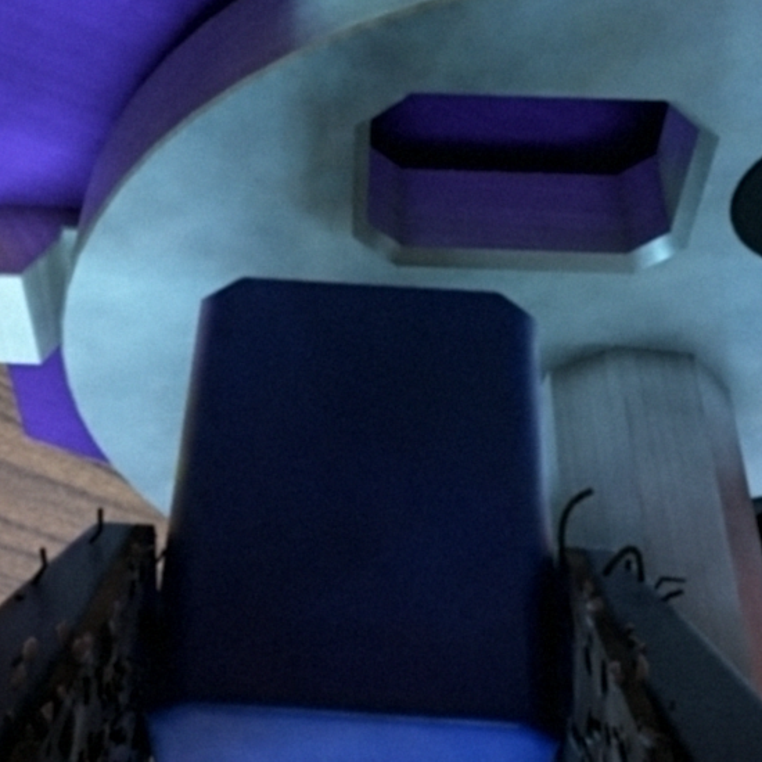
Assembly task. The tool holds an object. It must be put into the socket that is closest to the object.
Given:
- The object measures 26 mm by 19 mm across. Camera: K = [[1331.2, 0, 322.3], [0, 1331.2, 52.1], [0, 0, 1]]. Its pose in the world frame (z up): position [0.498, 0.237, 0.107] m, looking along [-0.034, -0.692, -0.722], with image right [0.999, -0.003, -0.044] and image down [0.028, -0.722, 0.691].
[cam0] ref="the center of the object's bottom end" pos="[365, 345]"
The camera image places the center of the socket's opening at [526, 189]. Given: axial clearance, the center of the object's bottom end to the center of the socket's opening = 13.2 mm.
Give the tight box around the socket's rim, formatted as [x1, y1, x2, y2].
[357, 98, 707, 270]
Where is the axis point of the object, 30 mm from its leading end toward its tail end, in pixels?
[349, 738]
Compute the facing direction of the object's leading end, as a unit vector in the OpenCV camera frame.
[0.06, -0.70, 0.71]
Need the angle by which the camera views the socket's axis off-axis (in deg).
50°
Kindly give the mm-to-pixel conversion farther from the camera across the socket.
7.6
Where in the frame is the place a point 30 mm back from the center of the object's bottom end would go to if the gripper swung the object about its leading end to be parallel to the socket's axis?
[355, 737]
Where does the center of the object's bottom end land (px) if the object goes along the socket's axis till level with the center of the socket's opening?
[368, 218]
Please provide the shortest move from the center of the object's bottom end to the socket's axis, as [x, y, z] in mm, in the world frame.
[13.5, 4.6, 0.0]
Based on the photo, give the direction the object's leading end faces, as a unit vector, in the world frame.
[0.01, 0.01, -1.00]
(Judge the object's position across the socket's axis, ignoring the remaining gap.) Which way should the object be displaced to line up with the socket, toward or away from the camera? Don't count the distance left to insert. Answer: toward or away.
toward
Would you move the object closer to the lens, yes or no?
Yes
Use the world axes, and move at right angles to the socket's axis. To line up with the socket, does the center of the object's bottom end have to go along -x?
No
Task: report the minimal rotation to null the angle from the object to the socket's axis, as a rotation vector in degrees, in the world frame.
[-1, 1, 0]
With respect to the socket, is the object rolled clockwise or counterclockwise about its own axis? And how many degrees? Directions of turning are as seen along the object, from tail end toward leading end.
Clockwise, 1°
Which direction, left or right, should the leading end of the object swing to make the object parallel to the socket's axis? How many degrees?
Left, 1°
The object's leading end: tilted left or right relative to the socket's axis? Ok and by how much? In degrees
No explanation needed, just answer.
Right, 1°
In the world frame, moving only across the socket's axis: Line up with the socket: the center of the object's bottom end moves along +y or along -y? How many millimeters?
+y, 4.6 mm
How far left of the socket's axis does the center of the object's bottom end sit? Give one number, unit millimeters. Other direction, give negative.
13.8
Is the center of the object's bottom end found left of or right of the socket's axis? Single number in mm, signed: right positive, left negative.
-13.8
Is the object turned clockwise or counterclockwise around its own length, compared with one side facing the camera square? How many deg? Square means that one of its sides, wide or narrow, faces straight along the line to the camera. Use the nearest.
Clockwise, 1°
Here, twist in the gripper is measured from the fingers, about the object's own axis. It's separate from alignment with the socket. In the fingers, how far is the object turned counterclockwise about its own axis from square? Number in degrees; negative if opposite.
-1
